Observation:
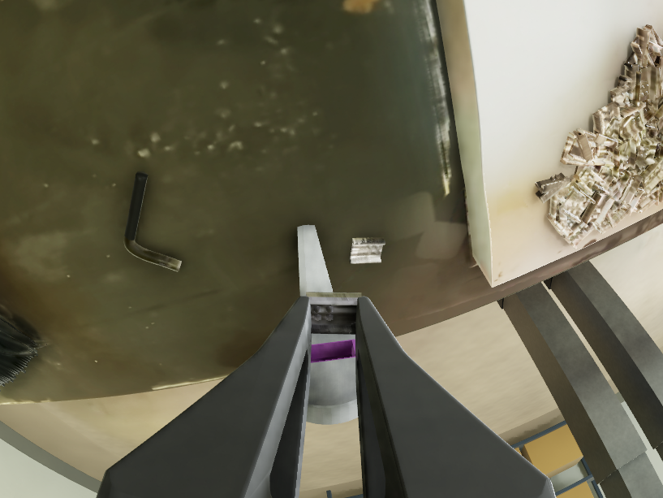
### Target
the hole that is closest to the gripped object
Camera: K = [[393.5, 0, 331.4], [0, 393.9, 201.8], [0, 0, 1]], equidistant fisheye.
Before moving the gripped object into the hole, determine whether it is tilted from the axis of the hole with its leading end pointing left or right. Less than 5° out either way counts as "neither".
neither

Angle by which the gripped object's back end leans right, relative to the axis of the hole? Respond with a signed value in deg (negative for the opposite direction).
1

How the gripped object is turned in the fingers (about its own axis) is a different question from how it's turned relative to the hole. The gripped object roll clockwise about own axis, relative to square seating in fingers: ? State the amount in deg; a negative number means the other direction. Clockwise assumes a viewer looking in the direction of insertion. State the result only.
1

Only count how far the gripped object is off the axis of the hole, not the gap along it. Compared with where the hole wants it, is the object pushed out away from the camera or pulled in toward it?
Pulled in

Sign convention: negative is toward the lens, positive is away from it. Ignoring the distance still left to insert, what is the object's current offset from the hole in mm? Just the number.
-0.9

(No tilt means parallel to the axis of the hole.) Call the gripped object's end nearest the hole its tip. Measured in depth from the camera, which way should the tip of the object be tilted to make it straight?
Away from the camera

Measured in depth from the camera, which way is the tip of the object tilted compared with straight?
Toward the camera

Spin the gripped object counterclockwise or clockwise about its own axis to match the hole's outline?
counterclockwise

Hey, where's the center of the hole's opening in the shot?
[326, 351]

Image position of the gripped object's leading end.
[333, 330]

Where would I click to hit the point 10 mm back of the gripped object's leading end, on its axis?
[333, 305]

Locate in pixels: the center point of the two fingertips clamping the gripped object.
[333, 312]

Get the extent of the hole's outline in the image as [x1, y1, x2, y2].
[297, 340, 355, 363]

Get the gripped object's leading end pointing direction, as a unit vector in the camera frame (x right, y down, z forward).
[0.01, 0.89, 0.45]

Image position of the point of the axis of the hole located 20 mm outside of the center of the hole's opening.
[323, 310]

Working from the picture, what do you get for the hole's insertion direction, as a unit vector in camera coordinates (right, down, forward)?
[0.02, 0.84, 0.55]

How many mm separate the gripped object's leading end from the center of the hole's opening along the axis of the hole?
11.9 mm

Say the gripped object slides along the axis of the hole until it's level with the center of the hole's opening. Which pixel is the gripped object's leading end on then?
[334, 353]

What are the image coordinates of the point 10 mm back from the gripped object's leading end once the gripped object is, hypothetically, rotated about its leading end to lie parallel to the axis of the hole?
[333, 308]
